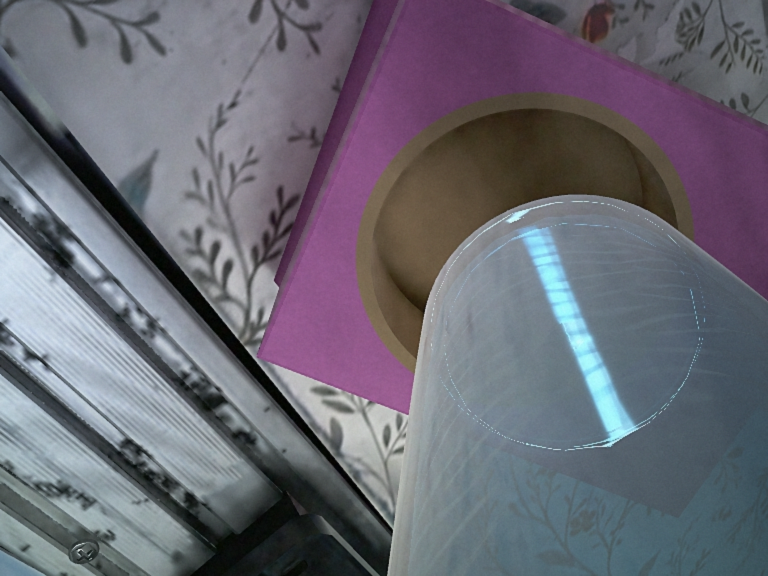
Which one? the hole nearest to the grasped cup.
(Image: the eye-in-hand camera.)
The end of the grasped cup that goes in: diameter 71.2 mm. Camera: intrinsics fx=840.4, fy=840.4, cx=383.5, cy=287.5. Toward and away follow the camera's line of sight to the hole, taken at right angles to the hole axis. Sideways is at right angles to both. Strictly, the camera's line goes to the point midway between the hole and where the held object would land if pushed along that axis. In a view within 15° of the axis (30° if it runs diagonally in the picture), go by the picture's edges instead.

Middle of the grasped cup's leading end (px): x=566, y=331
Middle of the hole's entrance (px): x=523, y=261
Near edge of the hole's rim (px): x=468, y=121
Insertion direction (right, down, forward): [0.02, -0.40, 0.92]
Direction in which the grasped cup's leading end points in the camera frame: [0.03, -0.38, 0.92]
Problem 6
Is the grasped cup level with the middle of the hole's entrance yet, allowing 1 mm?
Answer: No
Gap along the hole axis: 12.1 mm
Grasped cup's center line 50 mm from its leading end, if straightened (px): x=617, y=456
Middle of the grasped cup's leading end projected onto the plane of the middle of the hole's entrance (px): x=557, y=309
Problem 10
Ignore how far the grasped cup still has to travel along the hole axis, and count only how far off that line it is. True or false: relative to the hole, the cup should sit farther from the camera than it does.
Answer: False
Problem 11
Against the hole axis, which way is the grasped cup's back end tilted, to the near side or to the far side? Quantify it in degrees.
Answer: Near side, 1°
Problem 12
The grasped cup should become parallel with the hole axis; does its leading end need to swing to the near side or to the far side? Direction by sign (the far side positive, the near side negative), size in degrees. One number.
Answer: -1
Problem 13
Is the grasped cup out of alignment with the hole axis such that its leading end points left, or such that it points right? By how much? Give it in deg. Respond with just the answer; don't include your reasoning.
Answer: 0°
